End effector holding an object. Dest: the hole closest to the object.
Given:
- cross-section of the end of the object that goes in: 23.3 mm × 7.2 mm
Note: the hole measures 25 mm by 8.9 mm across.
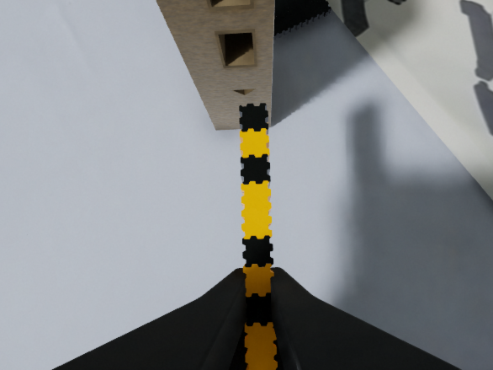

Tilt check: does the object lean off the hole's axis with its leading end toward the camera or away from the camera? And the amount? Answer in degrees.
0°
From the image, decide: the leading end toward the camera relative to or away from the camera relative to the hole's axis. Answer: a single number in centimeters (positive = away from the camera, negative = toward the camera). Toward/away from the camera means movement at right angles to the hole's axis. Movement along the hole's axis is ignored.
-0.47
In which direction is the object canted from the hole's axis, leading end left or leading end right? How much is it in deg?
Right, 1°
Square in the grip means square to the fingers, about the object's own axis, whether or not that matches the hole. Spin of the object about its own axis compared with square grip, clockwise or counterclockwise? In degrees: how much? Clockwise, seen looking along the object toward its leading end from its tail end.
Clockwise, 1°
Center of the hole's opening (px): [237, 50]
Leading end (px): [253, 114]
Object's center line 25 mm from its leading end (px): [255, 209]
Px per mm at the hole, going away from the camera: 1.3
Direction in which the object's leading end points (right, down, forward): [-0.02, -0.98, 0.22]
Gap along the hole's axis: 1.99 cm
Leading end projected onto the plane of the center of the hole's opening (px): [249, 43]
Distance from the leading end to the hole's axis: 0.58 cm
